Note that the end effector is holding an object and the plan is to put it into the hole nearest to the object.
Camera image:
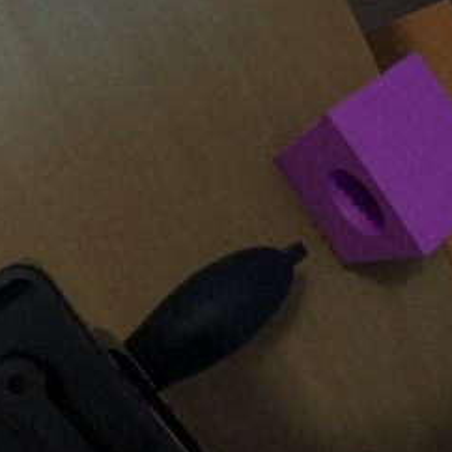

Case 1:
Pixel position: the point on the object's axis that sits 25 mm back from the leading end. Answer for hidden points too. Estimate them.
(243, 291)
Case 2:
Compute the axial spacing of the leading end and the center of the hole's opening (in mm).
26.4
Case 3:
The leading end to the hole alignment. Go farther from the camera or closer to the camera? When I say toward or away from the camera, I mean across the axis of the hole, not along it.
Farther
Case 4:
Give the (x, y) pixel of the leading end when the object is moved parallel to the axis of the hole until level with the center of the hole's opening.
(359, 200)
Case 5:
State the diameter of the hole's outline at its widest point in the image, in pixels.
83
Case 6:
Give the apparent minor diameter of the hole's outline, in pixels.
35
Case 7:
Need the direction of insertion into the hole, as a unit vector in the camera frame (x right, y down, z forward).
[0.80, -0.58, 0.16]
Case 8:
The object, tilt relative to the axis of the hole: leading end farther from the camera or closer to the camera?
Farther
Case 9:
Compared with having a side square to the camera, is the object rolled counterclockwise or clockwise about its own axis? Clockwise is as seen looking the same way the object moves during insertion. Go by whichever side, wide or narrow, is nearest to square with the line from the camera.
Clockwise
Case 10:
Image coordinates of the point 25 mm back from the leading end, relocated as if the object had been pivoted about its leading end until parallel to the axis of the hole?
(243, 292)
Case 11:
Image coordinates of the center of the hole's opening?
(355, 203)
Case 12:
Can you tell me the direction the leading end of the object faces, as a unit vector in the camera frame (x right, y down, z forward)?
[0.80, -0.57, 0.20]
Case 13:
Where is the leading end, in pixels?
(303, 246)
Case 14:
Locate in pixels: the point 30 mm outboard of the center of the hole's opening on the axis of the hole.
(291, 254)
